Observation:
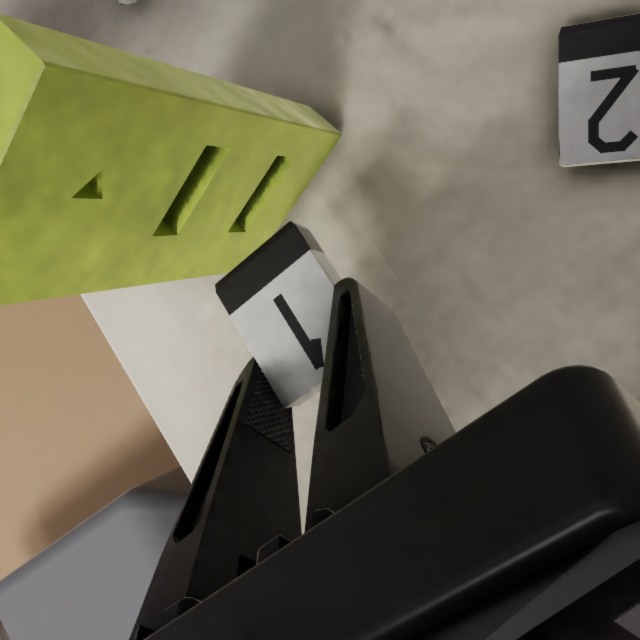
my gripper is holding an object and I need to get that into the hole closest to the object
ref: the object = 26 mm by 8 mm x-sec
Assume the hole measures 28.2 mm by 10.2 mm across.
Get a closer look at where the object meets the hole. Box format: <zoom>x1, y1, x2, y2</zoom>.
<zoom>110, 80, 460, 430</zoom>
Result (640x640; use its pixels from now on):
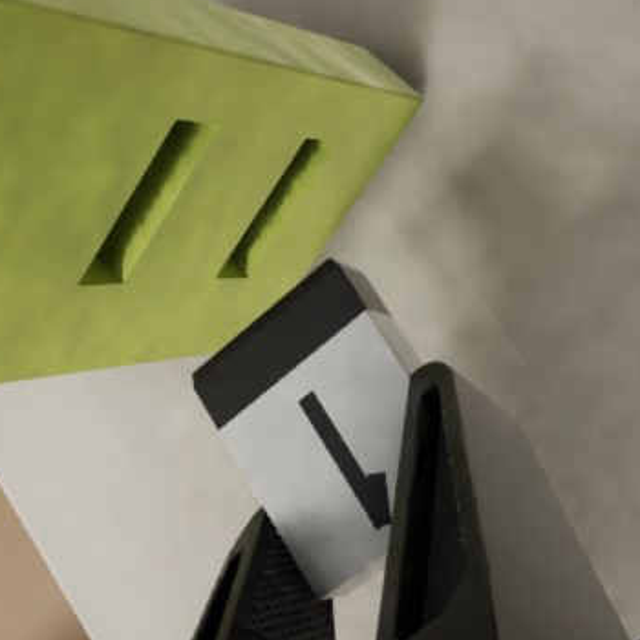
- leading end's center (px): [271, 319]
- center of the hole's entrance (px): [148, 206]
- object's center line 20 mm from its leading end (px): [348, 443]
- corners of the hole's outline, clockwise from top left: [176, 119], [220, 125], [123, 283], [77, 285]
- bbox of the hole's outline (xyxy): [77, 119, 220, 285]
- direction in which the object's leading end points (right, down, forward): [-0.52, -0.82, 0.26]
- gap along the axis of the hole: 26 mm
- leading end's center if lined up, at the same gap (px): [274, 328]
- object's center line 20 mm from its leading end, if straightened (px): [376, 421]
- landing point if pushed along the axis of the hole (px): [143, 195]

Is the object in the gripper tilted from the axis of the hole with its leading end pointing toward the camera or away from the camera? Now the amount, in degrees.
2° away

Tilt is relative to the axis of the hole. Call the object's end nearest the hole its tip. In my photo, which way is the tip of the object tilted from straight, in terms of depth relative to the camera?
Away from the camera

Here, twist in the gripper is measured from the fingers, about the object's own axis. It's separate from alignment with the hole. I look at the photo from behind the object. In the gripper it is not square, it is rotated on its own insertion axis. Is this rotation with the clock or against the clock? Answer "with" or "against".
with

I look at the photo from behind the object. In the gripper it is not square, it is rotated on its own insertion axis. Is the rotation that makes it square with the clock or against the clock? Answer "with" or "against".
against

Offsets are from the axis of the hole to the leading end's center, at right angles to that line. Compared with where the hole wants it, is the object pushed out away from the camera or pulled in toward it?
Pulled in

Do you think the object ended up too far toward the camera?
Yes

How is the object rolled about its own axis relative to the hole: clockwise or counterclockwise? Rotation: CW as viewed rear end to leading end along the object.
clockwise

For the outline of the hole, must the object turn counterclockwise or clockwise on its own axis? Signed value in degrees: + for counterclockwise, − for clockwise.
+9

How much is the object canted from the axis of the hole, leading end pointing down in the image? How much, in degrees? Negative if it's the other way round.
-13

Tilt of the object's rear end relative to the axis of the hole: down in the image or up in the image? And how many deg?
13° down
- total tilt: 13°
